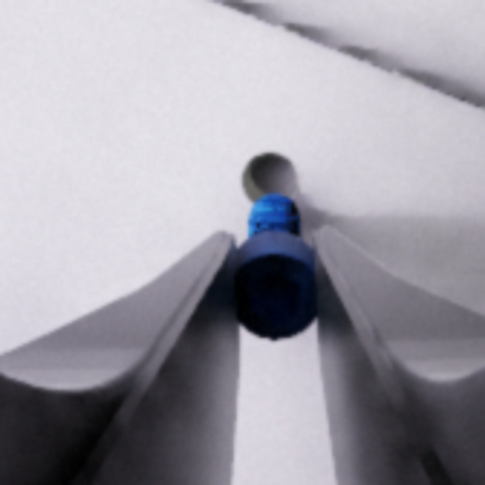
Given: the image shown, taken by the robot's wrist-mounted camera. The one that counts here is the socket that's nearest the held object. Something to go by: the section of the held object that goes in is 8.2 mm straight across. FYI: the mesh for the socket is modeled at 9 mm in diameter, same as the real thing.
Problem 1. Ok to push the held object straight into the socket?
No. Swing the held object's tail end 3 deg left and 12 deg up in the image, pivoting on its leading end. Move the held object 0.8 mm left and 5.5 mm up in the image. Then guide it straight in.

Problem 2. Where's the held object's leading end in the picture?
[274, 216]

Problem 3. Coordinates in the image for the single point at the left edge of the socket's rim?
[242, 180]

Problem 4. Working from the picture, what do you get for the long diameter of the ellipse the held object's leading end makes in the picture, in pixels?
51 px

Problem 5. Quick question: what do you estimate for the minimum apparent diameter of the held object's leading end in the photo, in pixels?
47 px

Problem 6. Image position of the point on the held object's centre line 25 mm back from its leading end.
[274, 286]

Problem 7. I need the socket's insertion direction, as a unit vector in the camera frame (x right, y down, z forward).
[0.12, -0.09, 0.99]

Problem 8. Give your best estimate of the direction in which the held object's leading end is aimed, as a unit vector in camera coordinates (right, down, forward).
[0.06, -0.29, 0.96]

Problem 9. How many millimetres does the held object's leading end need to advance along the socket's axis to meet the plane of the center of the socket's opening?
Can't tell exactly when looking along the axis: roughly 0 to 12 mm. A look from the side would help.

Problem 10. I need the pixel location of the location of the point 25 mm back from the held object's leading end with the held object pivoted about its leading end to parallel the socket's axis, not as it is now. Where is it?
[263, 250]

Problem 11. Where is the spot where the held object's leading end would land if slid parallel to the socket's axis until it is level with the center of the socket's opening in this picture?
[275, 214]

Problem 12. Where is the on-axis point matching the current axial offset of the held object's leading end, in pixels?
[269, 182]
